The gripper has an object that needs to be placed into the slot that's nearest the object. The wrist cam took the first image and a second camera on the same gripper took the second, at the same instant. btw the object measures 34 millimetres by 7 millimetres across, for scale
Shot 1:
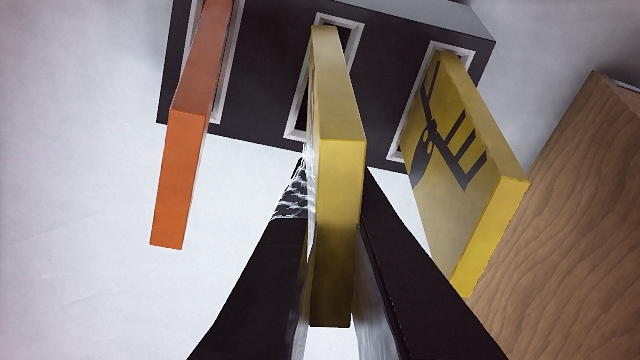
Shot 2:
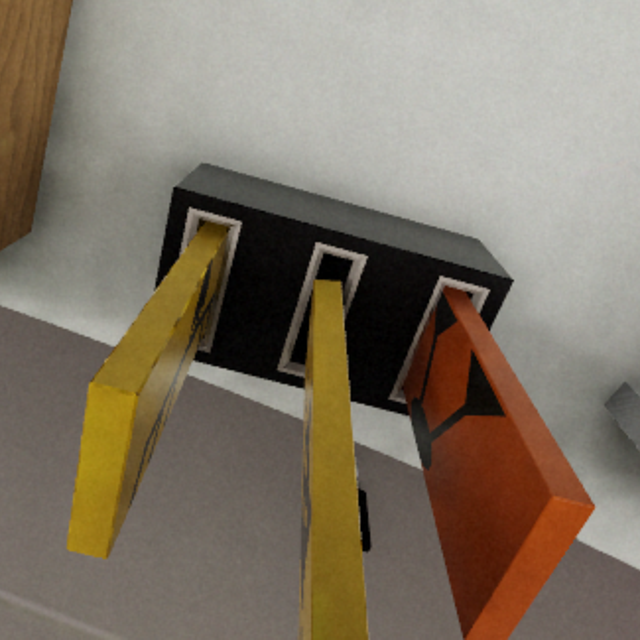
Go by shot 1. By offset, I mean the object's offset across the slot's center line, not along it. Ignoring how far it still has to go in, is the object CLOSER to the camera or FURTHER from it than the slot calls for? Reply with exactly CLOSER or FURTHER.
CLOSER

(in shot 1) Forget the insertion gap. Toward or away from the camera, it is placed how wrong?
Too much toward the camera

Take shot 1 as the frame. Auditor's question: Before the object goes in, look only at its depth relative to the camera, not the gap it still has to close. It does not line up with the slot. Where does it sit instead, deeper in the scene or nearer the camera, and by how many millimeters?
Nearer the camera, 2.1 mm

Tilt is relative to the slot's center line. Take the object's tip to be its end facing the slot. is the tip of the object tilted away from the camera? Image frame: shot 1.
yes

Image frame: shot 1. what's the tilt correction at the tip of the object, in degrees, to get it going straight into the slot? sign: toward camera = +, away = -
+10°

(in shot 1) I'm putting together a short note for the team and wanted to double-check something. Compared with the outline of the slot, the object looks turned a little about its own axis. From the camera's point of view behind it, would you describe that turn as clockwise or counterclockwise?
Counterclockwise
